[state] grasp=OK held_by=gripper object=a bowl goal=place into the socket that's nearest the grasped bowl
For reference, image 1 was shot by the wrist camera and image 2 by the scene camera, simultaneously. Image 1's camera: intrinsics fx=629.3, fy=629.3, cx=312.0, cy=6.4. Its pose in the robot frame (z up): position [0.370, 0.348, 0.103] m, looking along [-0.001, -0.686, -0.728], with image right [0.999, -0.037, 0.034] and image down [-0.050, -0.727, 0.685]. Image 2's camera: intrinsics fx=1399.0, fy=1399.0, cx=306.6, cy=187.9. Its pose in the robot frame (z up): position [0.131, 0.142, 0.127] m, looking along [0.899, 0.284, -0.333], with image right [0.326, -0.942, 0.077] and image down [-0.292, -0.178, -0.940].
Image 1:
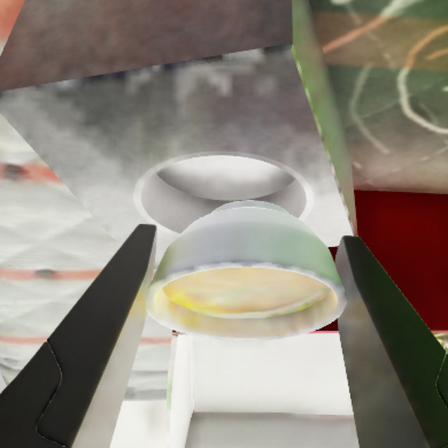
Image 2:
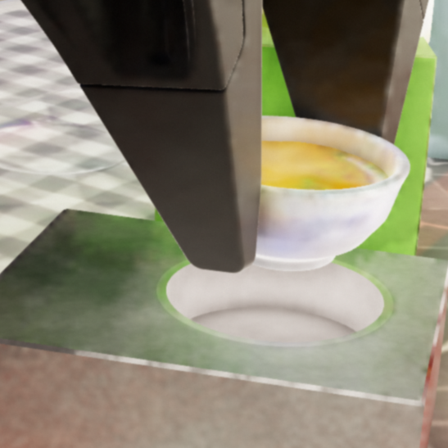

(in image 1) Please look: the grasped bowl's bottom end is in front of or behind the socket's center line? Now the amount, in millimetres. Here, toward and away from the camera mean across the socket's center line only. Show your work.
Image 1: leading end at x=250, y=220, socket at x=224, y=202
Image 2: leading end at x=283, y=250, socket at x=275, y=293
Let g be the gap along the axis, d the offset away from image 1's camera, and s the offset to the right in image 1
s ≈ 6.1 mm
In image 1 it looks 3.8 mm out along the axis: 0.87 g + 0.49 d - 0.01 s = 3.8
In image 2 it looks 0.8 mm across the axis (right is positive): 0.89 d + 0.45 s = 0.8
Solving: g = 5.7 mm, d = -2.2 mm
Answer: In front, 2.2 mm

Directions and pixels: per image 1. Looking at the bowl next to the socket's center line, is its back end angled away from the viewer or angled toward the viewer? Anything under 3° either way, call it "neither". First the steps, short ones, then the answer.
If it were straight, the bowl would be seen about 62° from end-on
It's seen about 63° from end-on
Its back end leans 63 - 62 = 1° away from the viewer, so its leading end points toward the viewer
Answer: neither
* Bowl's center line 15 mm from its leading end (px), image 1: x=247, y=287
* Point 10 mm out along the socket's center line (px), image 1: x=221, y=242
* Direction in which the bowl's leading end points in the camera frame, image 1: [-0.03, -0.70, 0.72]
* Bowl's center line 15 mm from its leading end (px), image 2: x=290, y=172
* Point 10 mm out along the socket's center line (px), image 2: x=279, y=241
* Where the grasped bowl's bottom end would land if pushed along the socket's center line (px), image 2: x=280, y=279
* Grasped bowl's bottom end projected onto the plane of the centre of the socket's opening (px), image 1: x=251, y=197
